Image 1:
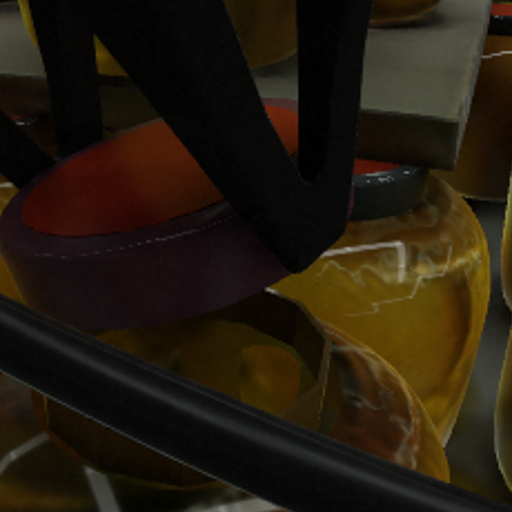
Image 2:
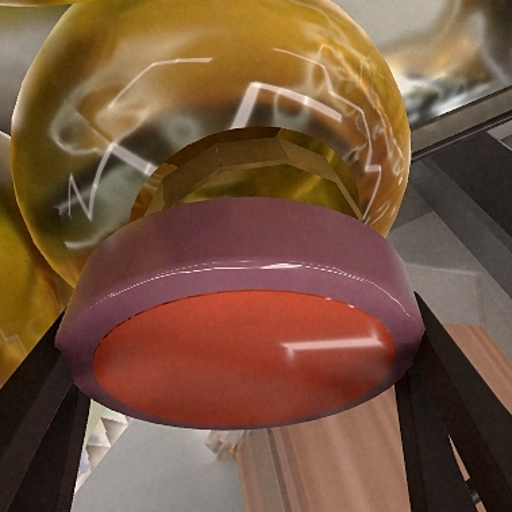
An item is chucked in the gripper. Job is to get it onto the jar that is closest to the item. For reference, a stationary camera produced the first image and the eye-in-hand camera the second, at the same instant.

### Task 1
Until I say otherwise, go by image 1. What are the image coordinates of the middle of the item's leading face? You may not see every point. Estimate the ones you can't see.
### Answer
[182, 228]

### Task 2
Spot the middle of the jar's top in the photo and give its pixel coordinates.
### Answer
[184, 343]

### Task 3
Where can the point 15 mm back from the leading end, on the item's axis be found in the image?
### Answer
[161, 162]

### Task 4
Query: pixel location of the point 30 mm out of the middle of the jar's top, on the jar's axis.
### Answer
[184, 213]

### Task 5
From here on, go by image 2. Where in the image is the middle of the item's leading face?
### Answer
[252, 308]

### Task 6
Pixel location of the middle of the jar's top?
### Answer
[259, 256]

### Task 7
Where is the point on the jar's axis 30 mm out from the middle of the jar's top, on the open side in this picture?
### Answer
[286, 342]

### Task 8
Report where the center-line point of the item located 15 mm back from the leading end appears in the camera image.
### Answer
[251, 372]

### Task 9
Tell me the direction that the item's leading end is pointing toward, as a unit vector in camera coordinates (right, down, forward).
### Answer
[-0.10, -0.70, 0.70]

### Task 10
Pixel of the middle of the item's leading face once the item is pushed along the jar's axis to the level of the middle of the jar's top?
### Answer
[235, 245]

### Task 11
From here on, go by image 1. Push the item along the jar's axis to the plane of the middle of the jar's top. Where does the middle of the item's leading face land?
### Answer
[182, 321]

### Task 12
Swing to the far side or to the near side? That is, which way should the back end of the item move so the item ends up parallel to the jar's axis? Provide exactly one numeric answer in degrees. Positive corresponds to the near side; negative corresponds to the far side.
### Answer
1.4

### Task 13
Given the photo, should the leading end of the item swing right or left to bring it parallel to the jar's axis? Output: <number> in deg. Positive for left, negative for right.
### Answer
15.8

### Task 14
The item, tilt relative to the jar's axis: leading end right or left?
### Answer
right

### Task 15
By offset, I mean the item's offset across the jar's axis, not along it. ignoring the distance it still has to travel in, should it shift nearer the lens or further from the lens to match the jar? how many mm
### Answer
nearer the lens, 8.3 mm

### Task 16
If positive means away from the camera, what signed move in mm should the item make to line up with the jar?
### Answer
-8.3 mm

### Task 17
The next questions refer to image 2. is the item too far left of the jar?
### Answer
yes

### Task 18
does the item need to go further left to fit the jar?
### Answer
no
